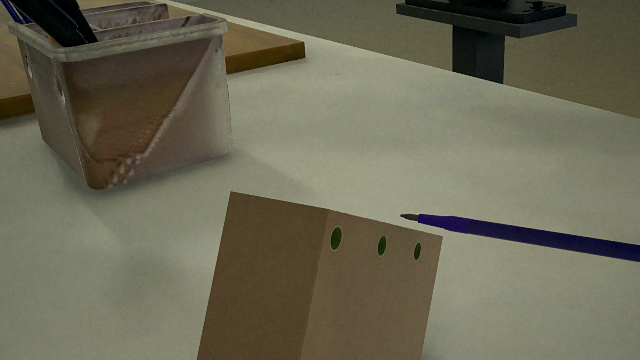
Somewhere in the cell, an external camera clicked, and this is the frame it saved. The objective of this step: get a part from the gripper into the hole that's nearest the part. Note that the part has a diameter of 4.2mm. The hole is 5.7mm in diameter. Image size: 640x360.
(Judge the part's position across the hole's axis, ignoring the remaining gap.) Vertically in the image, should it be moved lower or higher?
Lower

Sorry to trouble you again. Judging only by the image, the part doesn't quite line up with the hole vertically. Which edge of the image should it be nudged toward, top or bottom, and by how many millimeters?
Bottom, 9.2 mm

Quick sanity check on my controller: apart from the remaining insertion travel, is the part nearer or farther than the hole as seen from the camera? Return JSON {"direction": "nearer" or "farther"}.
{"direction": "farther"}
